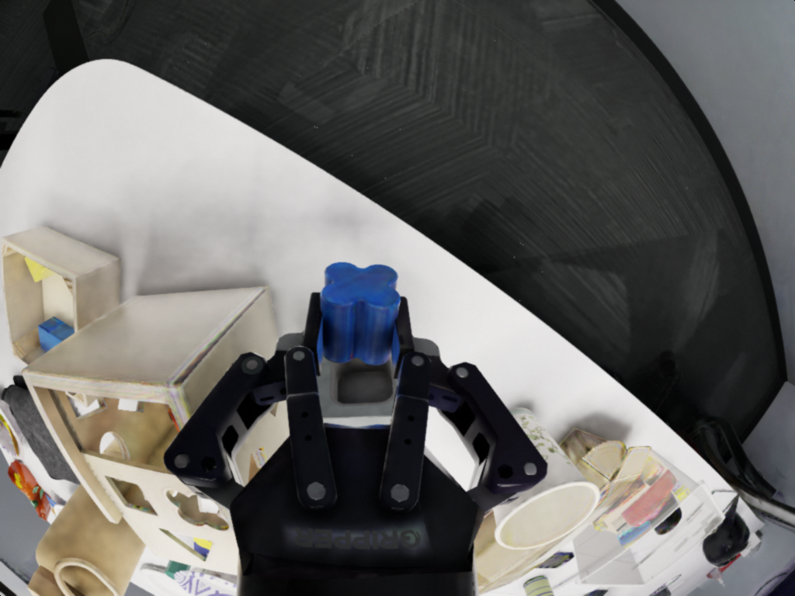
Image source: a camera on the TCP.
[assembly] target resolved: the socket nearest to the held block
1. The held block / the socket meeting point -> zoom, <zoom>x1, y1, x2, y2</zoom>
<zoom>300, 230, 490, 420</zoom>
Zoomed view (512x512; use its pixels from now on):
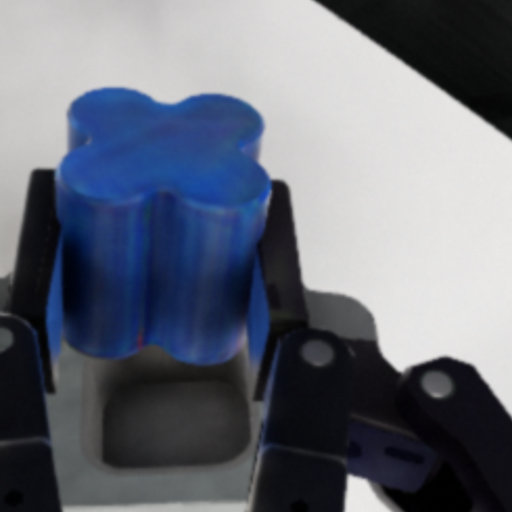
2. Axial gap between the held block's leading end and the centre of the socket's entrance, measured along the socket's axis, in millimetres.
34.3 mm
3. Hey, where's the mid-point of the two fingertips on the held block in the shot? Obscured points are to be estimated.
[157, 205]
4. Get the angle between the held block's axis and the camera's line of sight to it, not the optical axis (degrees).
44°
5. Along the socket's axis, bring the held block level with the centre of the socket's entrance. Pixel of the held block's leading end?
[168, 391]
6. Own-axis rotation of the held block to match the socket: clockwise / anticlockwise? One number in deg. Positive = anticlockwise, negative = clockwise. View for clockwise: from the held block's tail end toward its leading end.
1
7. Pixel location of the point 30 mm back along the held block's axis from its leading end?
[160, 185]
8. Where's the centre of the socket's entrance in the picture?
[168, 399]
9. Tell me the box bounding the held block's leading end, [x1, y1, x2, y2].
[55, 238, 247, 369]
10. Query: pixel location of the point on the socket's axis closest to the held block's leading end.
[153, 309]
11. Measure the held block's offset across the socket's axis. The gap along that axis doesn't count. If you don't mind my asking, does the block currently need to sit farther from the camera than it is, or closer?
closer
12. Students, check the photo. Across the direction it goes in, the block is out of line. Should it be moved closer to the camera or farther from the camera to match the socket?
Closer
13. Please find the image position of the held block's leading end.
[153, 300]
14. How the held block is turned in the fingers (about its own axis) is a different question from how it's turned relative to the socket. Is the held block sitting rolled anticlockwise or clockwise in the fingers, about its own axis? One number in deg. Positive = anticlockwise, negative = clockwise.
-1
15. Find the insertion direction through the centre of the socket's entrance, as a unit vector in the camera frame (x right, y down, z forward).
[0.01, 0.71, 0.70]
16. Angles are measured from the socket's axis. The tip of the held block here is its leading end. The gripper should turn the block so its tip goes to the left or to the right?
So the tip goes to the right.
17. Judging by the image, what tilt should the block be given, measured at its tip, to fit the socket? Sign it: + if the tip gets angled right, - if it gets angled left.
9°
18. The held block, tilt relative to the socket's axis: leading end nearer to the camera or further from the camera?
Nearer
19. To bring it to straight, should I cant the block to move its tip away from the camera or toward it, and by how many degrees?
Tip away from the camera, 5°
